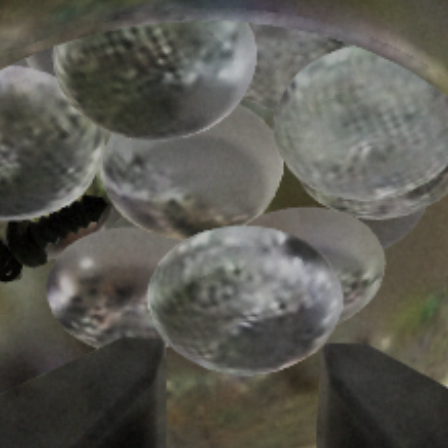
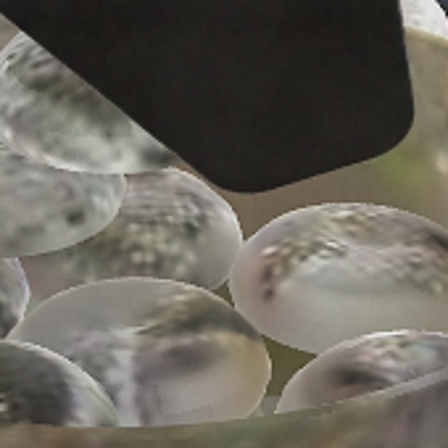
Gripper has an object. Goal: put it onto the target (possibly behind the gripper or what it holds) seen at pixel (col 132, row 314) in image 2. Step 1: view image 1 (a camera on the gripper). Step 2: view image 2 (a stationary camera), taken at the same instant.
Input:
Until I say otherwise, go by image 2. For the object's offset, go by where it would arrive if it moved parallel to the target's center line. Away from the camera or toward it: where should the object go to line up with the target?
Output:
Toward it

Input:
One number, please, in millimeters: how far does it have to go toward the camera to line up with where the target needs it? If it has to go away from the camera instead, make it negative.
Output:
+3.9 mm

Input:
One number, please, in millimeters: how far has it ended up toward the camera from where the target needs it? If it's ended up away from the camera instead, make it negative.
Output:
-3.9 mm

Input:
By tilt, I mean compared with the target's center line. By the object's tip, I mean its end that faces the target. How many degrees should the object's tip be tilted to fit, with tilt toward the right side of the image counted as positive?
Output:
-2°

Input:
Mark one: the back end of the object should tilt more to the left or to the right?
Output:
right

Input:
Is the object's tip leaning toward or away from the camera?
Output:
It's leaning away from the camera.

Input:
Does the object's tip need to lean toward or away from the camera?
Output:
It needs to lean toward the camera.
